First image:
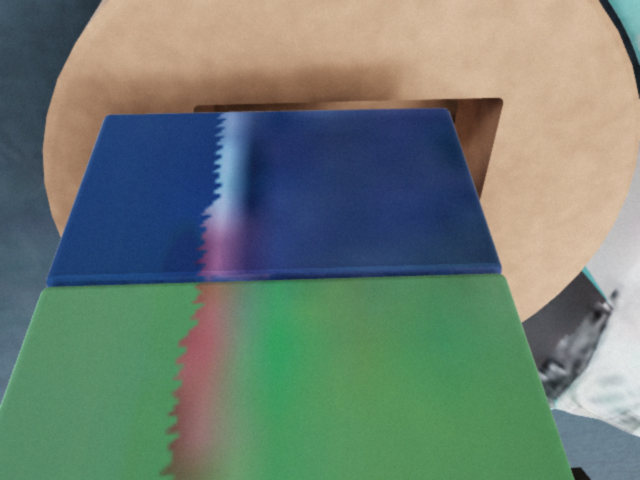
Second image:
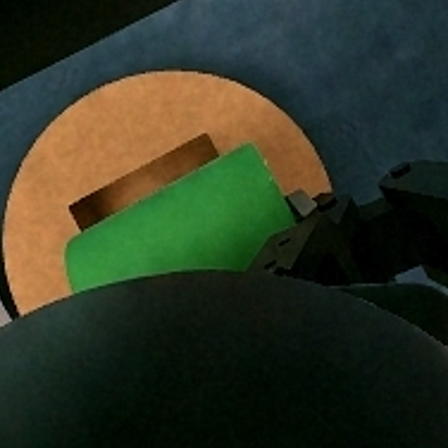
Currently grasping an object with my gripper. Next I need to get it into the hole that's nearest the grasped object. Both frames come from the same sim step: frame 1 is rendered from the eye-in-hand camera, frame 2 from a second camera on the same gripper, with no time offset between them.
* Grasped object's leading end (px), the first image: (284, 228)
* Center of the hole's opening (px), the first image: (345, 221)
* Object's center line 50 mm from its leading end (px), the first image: (285, 458)
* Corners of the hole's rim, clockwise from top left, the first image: (192, 105), (504, 97), (454, 303), (226, 313)
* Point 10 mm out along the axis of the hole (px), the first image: (349, 249)
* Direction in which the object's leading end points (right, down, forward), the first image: [-0.04, -0.73, 0.68]
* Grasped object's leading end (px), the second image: (215, 246)
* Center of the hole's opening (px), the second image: (174, 236)
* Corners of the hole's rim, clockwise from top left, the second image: (67, 206), (206, 131), (278, 266), (141, 343)
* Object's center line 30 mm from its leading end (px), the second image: (212, 261)
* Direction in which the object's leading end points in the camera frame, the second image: [-0.05, 0.11, 0.99]
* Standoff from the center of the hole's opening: 12.4 mm
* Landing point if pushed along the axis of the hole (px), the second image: (215, 239)
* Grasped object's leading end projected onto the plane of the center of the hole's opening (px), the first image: (284, 193)
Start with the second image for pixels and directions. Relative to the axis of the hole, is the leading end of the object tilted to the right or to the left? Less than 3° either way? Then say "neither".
neither
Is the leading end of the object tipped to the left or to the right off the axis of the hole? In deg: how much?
Right, 2°
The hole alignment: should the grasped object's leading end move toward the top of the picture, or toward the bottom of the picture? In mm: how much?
Up, 1.3 mm
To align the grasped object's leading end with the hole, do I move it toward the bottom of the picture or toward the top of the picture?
Up
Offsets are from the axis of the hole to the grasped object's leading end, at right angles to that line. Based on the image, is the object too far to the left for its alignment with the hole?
No
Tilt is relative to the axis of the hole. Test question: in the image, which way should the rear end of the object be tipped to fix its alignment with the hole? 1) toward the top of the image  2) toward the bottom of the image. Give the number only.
2
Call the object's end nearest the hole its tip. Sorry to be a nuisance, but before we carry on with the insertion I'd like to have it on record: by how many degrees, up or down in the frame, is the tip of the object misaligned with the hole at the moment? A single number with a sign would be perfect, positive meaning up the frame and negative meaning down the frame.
-5°
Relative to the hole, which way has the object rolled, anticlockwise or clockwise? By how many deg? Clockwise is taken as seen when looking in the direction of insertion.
0°
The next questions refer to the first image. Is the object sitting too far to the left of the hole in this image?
Yes
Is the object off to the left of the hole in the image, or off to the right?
It's off to the left.
